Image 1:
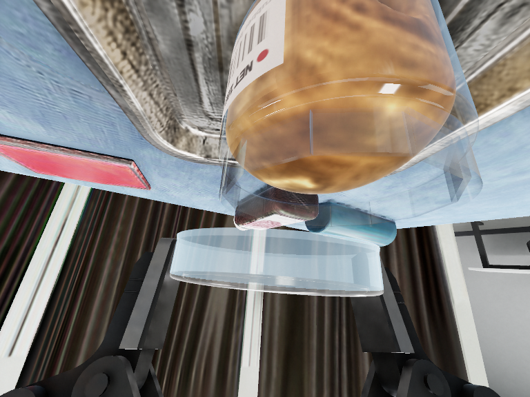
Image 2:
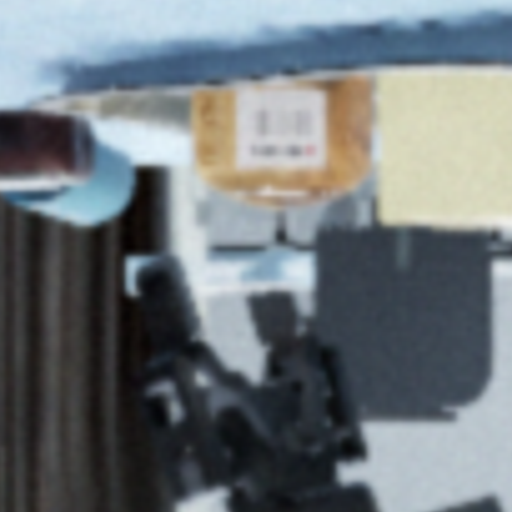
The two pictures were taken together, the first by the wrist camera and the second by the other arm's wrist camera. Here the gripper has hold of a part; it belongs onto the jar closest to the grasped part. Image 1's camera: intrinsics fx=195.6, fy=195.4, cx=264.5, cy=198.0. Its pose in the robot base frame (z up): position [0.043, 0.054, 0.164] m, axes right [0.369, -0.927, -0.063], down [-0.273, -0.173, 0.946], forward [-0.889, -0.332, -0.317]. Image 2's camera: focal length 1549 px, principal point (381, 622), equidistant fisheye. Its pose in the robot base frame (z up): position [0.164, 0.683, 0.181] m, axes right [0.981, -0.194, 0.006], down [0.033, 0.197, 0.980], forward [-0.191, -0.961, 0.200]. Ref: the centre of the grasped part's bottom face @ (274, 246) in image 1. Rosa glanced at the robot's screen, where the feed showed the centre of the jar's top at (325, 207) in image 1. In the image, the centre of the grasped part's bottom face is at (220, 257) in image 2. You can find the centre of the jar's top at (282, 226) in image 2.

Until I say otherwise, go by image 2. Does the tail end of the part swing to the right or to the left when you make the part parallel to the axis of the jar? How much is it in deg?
left, 1 deg
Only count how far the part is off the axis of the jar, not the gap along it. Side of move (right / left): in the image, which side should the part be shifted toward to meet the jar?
Right
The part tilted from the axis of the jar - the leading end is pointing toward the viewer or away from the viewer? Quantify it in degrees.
away, 1 deg
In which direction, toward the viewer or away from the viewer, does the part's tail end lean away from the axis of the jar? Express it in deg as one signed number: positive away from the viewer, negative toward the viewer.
-1
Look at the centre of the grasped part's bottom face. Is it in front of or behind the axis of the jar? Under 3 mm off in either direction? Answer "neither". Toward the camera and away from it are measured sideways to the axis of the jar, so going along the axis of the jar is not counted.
neither
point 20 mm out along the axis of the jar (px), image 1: (327, 263)
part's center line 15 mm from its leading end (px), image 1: (272, 282)
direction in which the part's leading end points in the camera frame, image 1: [0.07, -0.94, 0.34]
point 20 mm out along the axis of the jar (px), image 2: (282, 270)
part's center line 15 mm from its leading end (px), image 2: (220, 290)
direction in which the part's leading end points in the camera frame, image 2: [-0.02, -0.98, -0.18]
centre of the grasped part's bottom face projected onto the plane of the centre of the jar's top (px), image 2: (219, 227)
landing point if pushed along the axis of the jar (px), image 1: (276, 217)
